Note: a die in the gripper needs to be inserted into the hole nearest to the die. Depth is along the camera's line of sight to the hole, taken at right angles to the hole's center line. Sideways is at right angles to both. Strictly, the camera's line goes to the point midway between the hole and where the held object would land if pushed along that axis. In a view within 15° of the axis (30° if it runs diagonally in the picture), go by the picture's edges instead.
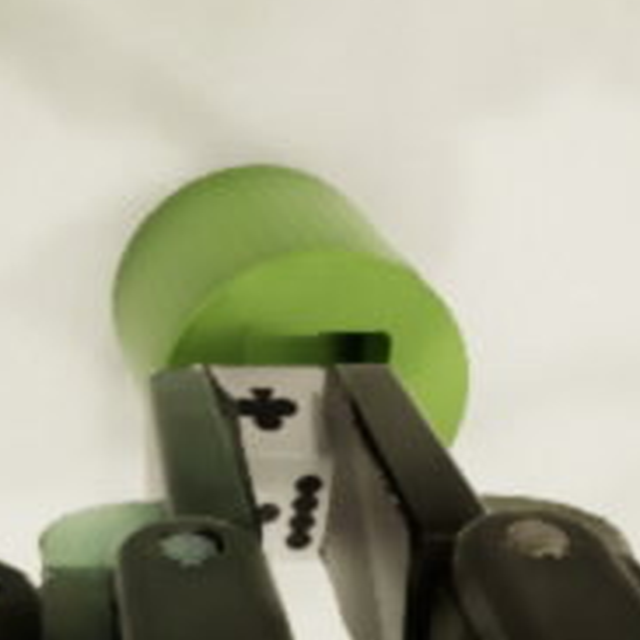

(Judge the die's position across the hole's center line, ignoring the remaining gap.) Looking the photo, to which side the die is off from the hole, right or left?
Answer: Left
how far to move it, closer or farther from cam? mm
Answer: farther, 4.4 mm
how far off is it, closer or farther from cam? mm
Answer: closer, 4.4 mm
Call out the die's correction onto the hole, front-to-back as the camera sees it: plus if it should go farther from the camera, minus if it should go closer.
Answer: +4.4 mm
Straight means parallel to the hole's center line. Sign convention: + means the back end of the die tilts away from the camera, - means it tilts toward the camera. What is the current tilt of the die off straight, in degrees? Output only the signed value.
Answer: +11
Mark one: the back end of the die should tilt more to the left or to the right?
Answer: right
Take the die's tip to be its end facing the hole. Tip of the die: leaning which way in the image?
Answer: Right
